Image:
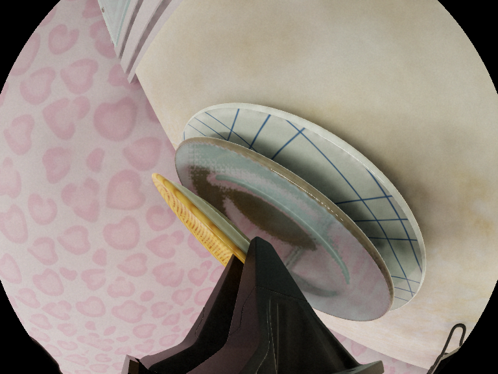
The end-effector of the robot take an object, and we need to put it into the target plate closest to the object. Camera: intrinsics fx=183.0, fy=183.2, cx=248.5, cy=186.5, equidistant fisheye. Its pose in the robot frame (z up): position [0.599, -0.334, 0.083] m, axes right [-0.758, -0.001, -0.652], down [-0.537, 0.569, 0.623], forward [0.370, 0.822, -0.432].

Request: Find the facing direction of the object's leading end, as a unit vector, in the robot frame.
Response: [-0.01, 0.00, -1.00]
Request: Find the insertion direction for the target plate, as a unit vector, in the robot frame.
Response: [0.00, 0.00, -1.00]
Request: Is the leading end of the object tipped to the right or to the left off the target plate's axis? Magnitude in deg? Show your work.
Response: Leading end at (230, 239)
10 mm back along its center line: (223, 247)
If it were straight, that would be at (223, 247)
The difference has a component of 0.1 px to the left
At about 1.07 px/mm, that's 0.1 / 1.07 = 0.1 mm
Its back end leans asin(0.1 / 10) = 1° that way, so its leading end points to the right
Final answer: Right, 1°
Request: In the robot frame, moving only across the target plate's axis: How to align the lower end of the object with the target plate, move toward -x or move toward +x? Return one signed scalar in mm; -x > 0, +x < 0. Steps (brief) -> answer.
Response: Move to the right ≈ 30.8 mm, along [-0.98, 0.19, 0.00]
Move further from the camera ≈ -11.4 mm, along [0.19, 0.98, 0.00]
x: 30.8 × -0.98 + -11.4 × 0.19 = -32.4 mm
Final answer: 32.4
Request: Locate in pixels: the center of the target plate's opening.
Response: (262, 255)
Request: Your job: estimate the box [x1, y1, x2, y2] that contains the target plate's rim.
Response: [177, 146, 385, 319]
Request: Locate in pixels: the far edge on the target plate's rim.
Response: (246, 262)
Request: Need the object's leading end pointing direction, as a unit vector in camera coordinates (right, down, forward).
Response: [0.66, -0.62, 0.43]
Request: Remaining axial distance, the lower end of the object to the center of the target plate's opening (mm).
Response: 6.9 mm
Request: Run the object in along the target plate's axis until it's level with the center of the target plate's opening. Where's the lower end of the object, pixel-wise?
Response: (235, 234)
